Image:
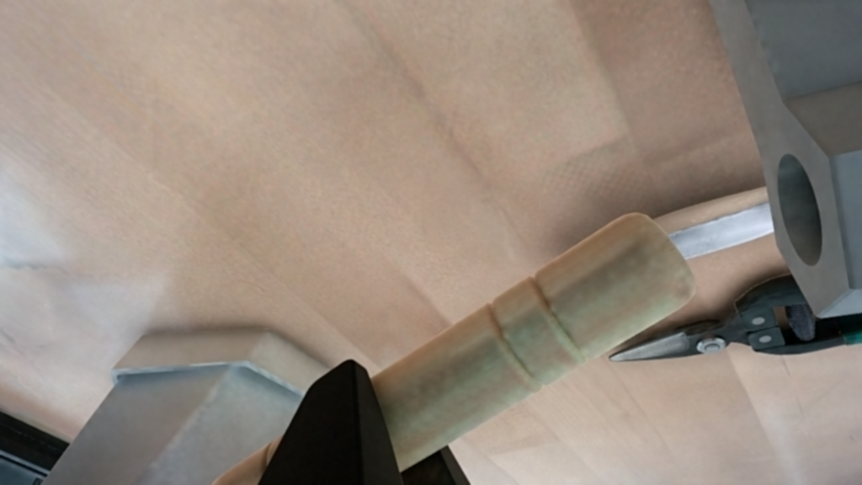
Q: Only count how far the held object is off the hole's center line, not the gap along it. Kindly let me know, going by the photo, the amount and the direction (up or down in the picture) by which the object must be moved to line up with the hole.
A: Up, 2.2 mm

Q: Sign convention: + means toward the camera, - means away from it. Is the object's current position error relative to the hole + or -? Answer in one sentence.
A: The error is +.

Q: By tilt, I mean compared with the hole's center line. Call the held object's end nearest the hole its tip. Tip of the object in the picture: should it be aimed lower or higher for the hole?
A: lower

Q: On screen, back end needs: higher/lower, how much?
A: Higher, 22.7°
